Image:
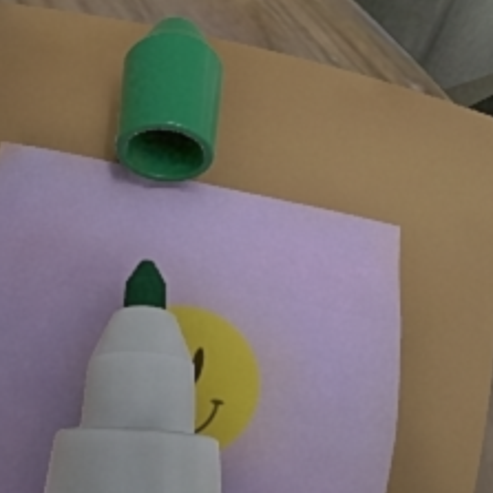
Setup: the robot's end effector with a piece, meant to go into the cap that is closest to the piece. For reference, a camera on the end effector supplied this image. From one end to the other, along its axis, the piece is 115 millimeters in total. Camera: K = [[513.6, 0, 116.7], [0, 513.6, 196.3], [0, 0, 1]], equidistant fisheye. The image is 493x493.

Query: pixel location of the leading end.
(147, 261)
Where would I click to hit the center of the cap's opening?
(164, 155)
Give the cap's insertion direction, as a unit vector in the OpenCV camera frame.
[0.14, -0.85, 0.51]
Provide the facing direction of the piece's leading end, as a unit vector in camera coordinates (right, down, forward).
[0.07, -0.83, 0.56]
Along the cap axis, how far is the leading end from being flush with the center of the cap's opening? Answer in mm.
22.5 mm
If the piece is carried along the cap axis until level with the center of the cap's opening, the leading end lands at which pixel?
(164, 118)
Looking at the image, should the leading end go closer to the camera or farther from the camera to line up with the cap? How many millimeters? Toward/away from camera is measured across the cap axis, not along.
farther, 9.1 mm
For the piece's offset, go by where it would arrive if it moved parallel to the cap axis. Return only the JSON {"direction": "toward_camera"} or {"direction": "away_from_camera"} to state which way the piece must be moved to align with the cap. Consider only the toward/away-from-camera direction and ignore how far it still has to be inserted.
{"direction": "away_from_camera"}
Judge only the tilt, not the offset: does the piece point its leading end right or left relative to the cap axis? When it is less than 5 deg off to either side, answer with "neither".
neither
